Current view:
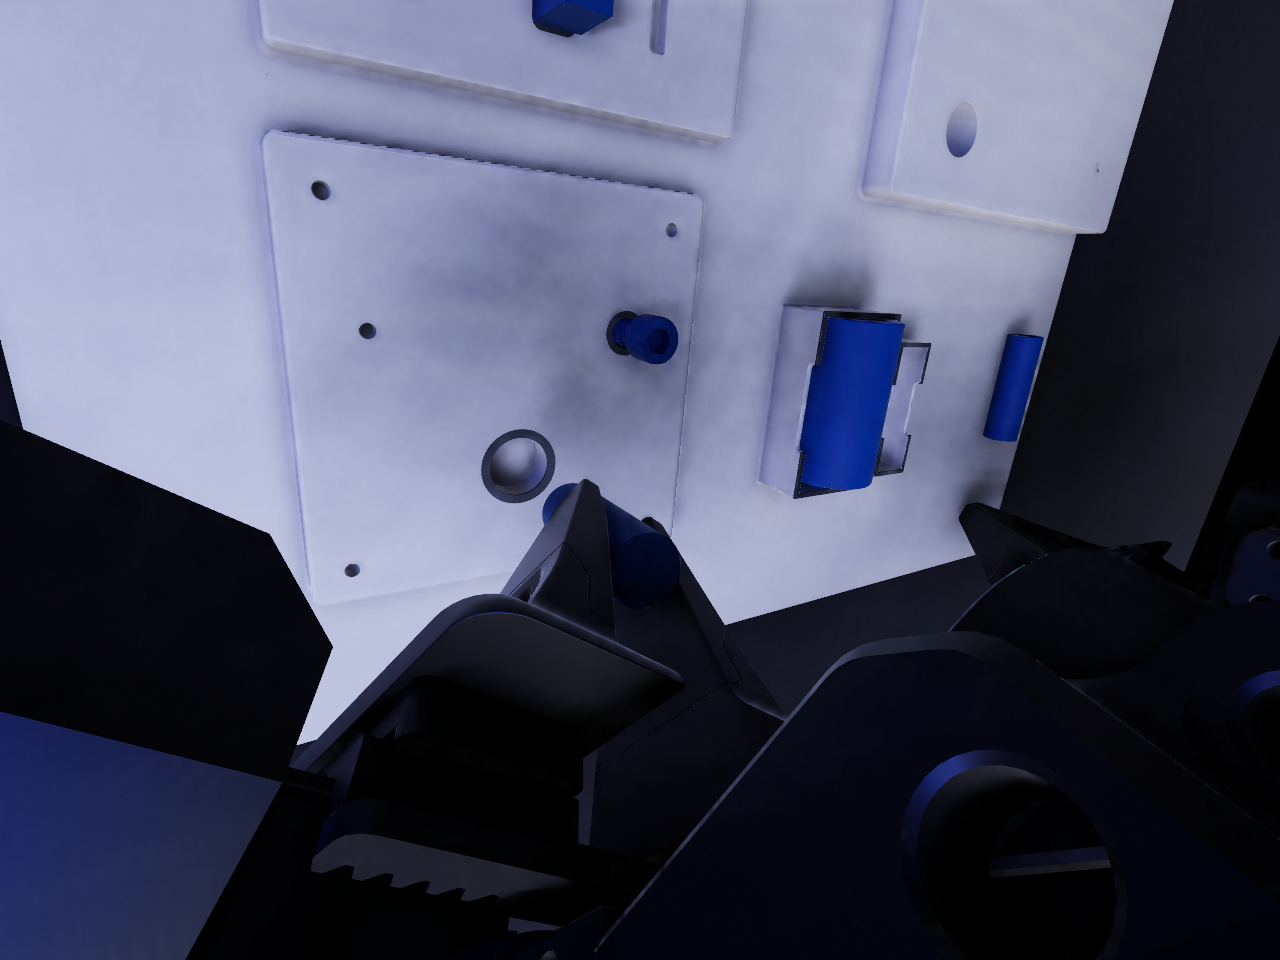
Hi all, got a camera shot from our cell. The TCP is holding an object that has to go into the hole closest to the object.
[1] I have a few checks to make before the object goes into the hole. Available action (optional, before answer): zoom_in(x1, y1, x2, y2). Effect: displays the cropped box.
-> zoom_in(410, 380, 720, 690)
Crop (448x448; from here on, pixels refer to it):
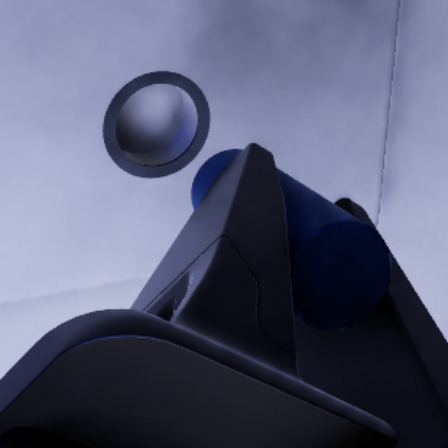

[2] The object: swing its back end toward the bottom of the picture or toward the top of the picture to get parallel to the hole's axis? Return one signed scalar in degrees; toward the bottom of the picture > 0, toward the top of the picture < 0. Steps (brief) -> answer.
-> Leading end at [232, 190]
30 mm back along its center line: [291, 237]
If it were straight, that would be at [310, 257]
The difference has a component of 23.3 px toward the top of the picture
At about 5.6 px/mm, that's 23.3 / 5.6 = 4.2 mm
Its back end leans asin(4.2 / 30) = 8° that way, so its leading end points toward the bottom of the picture
Answer: 8

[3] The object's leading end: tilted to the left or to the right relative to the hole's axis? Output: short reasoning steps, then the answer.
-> Leading end at [232, 190]
30 mm back along its center line: [291, 237]
If it were straight, that would be at [310, 257]
The difference has a component of 18.2 px to the left
At about 5.73 px/mm, that's 18.2 / 5.73 = 3.2 mm
Its back end leans asin(3.2 / 30) = 6° that way, so its leading end points to the right
Answer: Right

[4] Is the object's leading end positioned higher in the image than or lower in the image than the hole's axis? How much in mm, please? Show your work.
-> Leading end at [232, 190], hole at [158, 125]
Gap along the axis ≈ 18.8 mm
Pushed straight in, it lands at [193, 157]
Its miss has a component of 38.5 px toward the bottom of the picture
Scale that way ≈ 4.66 px/mm
Offset = 38.5 / 4.66 = 8.3 mm
Answer: Lower, 8.3 mm

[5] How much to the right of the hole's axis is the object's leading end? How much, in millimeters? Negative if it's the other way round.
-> 7.0

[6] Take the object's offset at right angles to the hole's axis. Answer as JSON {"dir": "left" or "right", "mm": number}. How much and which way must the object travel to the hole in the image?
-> {"dir": "left", "mm": 7.0}
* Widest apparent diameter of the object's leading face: 87 px
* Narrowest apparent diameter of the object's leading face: 79 px
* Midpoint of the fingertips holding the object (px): [278, 189]
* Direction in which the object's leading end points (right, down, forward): [-0.41, -0.20, 0.89]
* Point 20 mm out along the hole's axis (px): [197, 158]
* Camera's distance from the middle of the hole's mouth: 18.1 cm
